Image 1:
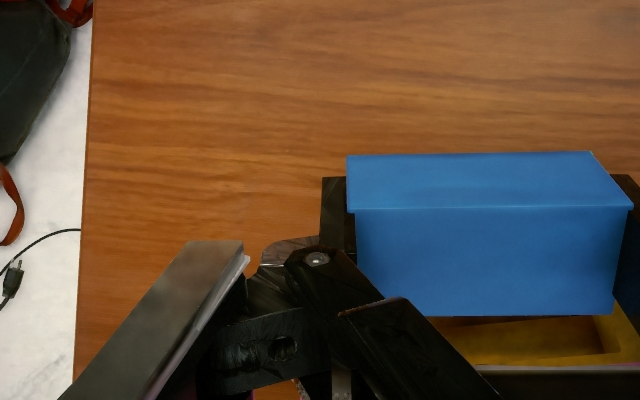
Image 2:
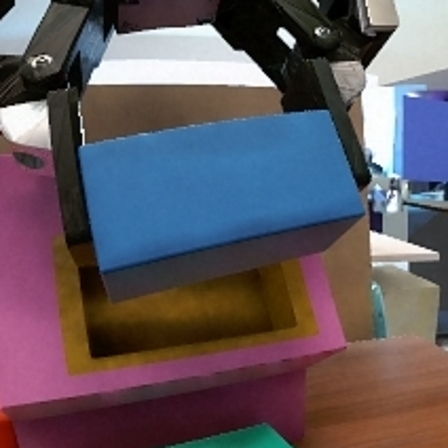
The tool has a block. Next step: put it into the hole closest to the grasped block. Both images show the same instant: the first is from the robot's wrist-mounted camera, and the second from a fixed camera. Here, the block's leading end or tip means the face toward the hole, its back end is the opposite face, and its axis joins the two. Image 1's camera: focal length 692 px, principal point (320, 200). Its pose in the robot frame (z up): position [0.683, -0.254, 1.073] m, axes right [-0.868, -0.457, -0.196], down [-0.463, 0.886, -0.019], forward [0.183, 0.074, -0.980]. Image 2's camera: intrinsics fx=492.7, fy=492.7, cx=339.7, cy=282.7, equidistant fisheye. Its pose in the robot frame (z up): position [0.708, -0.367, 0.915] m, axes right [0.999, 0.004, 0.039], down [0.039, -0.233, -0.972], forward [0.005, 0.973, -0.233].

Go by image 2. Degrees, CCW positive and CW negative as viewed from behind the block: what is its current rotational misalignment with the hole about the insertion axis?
5.1°
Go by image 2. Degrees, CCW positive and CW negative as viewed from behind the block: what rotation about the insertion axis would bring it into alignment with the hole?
-5.1°
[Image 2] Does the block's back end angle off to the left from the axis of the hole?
Yes
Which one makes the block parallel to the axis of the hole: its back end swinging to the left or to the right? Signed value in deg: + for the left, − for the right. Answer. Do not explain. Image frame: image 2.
-8.2
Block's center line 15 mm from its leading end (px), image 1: (473, 228)
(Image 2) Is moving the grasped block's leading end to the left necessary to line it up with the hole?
No
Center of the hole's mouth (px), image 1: (481, 319)
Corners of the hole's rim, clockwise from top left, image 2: (75, 245), (272, 231), (298, 327), (91, 359)
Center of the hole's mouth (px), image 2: (189, 288)
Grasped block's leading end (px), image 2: (208, 225)
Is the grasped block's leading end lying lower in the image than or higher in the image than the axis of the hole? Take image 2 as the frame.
Higher
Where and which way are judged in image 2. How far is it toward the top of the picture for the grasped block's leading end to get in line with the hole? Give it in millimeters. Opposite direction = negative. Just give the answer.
-9.8
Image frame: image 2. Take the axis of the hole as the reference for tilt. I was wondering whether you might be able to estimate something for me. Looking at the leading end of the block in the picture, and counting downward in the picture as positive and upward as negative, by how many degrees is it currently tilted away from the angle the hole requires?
-8.2°
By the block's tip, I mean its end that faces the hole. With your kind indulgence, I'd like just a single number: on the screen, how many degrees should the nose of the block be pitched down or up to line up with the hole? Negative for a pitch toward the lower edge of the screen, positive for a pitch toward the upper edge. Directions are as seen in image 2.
-8.2°
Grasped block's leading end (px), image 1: (469, 282)
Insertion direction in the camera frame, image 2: [-0.50, 0.36, 0.79]
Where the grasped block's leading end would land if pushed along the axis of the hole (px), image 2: (189, 257)
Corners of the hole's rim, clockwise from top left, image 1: (367, 292), (590, 268), (622, 352), (362, 373)
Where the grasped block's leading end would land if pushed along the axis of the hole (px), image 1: (477, 344)
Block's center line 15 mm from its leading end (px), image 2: (216, 203)
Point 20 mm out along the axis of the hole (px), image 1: (473, 260)
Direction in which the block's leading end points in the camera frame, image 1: [0.03, 0.89, 0.45]
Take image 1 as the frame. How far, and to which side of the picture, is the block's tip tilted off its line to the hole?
10.4° to the left
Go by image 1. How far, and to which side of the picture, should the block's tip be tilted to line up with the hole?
10.4° to the right
